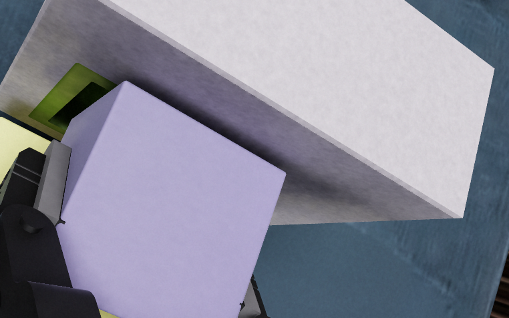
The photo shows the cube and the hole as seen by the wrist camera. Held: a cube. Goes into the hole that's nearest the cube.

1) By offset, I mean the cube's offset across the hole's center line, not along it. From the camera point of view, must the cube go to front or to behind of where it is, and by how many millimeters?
To behind, 19.9 mm
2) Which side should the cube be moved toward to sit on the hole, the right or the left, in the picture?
left
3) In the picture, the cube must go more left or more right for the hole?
More left
